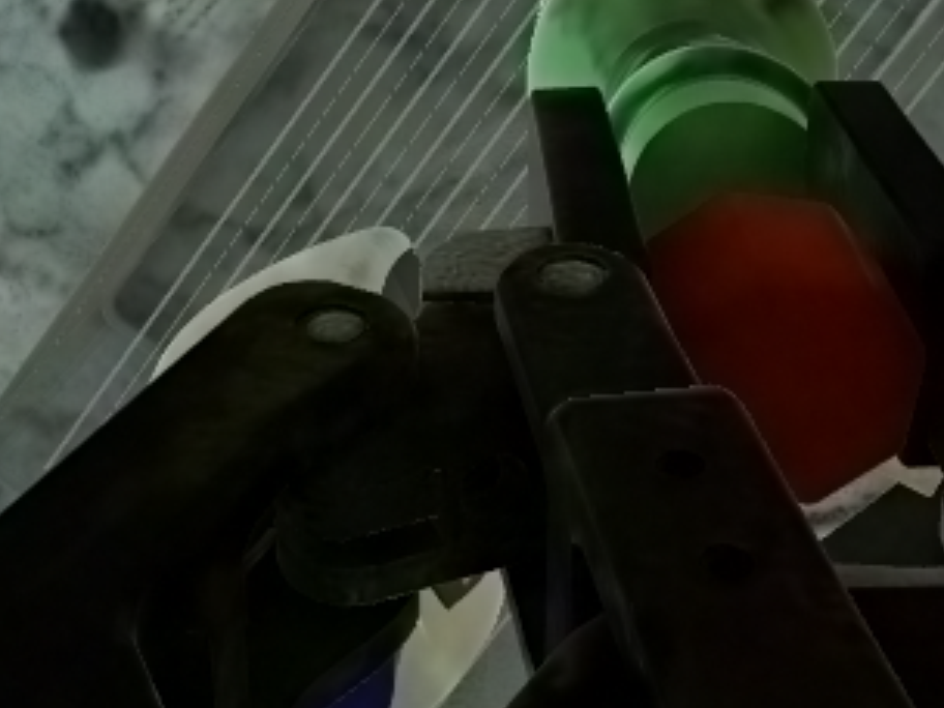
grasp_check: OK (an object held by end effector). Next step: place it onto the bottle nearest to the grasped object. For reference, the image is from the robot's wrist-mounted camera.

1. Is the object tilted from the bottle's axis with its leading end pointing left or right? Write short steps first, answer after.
Leading end at (751, 310)
10 mm back along its center line: (776, 373)
If it were straight, that would be at (764, 344)
The difference has a component of 14.3 px right
At about 12.2 px/mm, that's 14.3 / 12.2 = 1.2 mm
Its tail end leans asin(1.2 / 10) = 7° that way, so its leading end points left
Answer: left
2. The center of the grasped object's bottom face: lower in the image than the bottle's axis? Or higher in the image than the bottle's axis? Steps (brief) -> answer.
Leading end at (751, 310), bottle at (732, 203)
Gap along the axis ≈ 25.7 mm
Pushed straight on, it lands at (725, 240)
Its miss has a component of 37.1 px down in the image
Scale that way ≈ 9.32 px/mm
Offset = 37.1 / 9.32 = 4.0 mm
Answer: lower
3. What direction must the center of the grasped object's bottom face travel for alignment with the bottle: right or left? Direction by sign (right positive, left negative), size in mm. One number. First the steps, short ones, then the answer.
Leading end at (751, 310), bottle at (732, 203)
Gap along the axis ≈ 25.7 mm
Pushed straight on, it lands at (725, 240)
Its miss has a component of 5.7 px left
Scale that way ≈ 9.69 px/mm
Offset = 5.7 / 9.69 = 0.6 mm
Answer: 0.6
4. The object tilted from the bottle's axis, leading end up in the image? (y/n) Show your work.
Leading end at (751, 310)
10 mm back along its center line: (776, 373)
If it were straight, that would be at (764, 344)
The difference has a component of 30.4 px down in the image
At about 11.56 px/mm, that's 30.4 / 11.56 = 2.6 mm
Its tail end leans asin(2.6 / 10) = 15° that way, so its leading end points up in the image
Answer: yes
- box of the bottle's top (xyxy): [626, 100, 839, 305]
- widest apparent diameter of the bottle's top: 213 px
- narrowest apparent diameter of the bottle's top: 203 px
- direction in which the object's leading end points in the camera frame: [-0.01, -0.39, 0.92]
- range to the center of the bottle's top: 17.4 cm
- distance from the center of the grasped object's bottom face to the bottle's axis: 4.0 mm
